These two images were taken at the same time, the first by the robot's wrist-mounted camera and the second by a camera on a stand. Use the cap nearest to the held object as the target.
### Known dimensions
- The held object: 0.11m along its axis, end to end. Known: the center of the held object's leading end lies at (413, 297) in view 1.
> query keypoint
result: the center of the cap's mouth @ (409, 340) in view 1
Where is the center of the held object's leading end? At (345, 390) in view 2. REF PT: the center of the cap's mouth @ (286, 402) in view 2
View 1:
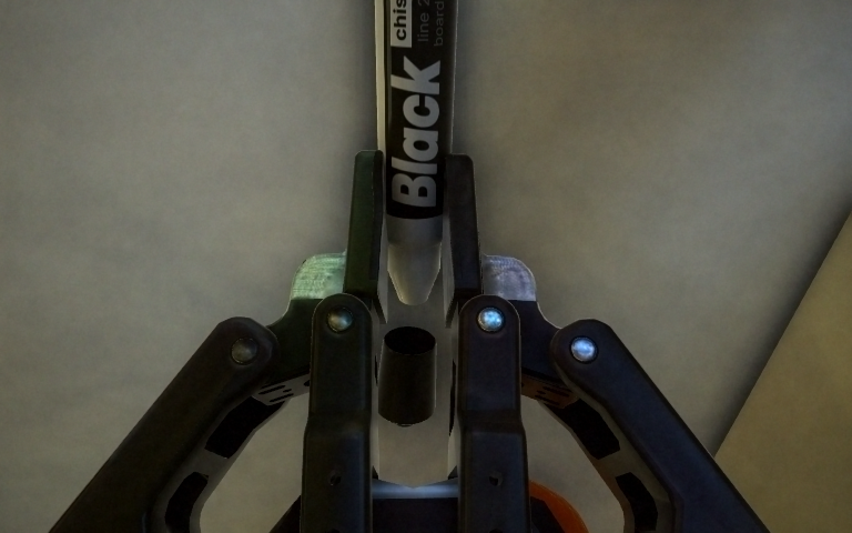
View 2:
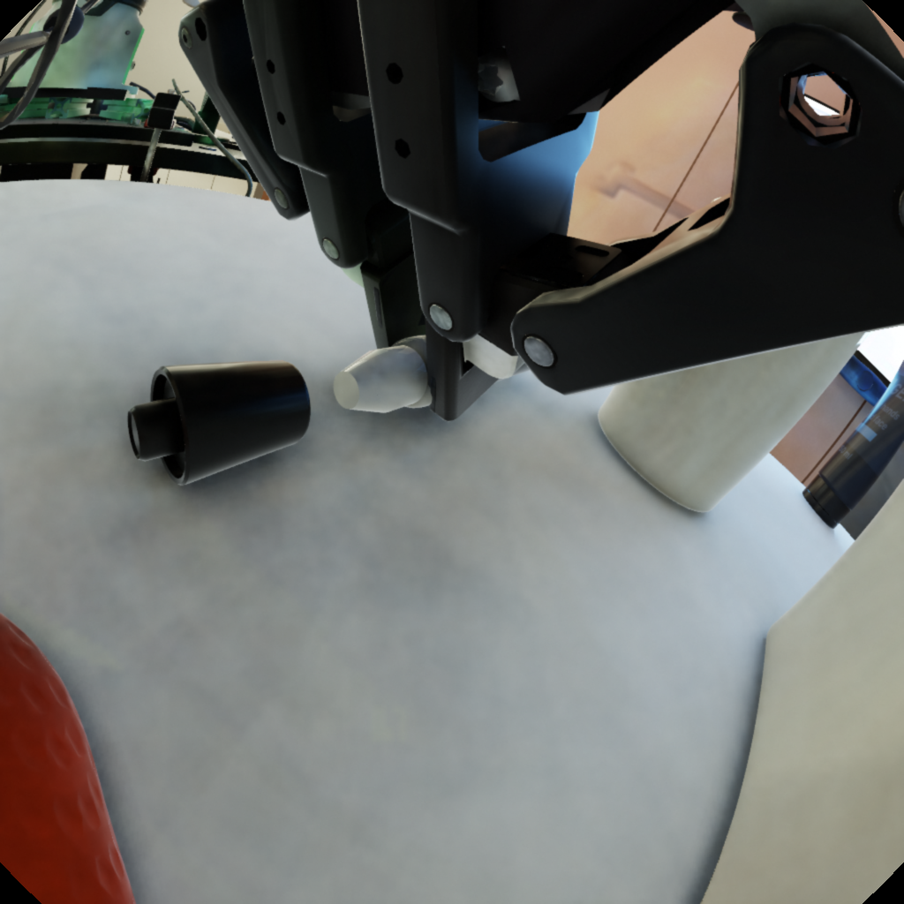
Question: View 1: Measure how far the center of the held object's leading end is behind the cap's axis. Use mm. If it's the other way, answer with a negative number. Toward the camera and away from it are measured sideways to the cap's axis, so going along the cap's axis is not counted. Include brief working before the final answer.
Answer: View 1: leading end at (413, 297), cap at (409, 340)
View 2: leading end at (345, 390), cap at (286, 402)
Let g be the gap along the axis, d the offset away from view 1's camera, and s the offset to the right in view 1
s ≈ 0.1 mm
In view 1 it looks 11.9 mm out along the axis: 0.84 g + 0.55 d = 11.9
In view 2 it looks 12.5 mm out along the axis: 0.85 g - 0.33 d + 0.42 s = 12.5
Solving: g = 14.5 mm, d = -0.5 mm
Answer: -0.5
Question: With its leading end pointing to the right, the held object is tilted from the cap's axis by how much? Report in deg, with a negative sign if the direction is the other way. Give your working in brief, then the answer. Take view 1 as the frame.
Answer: Leading end at (413, 297)
50 mm back along its center line: (415, 118)
If it were straight, that would be at (426, 116)
The difference has a component of 11.2 px to the left
At about 4.19 px/mm, that's 11.2 / 4.19 = 2.7 mm
Its back end leans asin(2.7 / 50) = 3° that way, so its leading end points to the right
Answer: 3
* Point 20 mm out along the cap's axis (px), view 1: (414, 279)
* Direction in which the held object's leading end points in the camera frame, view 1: [-0.02, 0.87, 0.49]
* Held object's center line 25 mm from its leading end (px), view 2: (419, 370)
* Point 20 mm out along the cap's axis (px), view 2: (364, 388)
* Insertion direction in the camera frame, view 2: [-0.57, 0.23, -0.79]
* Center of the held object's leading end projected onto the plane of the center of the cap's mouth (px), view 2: (287, 400)
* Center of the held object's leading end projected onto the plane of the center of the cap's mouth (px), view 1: (410, 341)
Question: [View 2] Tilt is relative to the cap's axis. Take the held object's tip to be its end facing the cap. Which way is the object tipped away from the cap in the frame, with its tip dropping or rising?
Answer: dropping
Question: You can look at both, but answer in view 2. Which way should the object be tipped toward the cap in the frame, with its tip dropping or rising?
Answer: rising
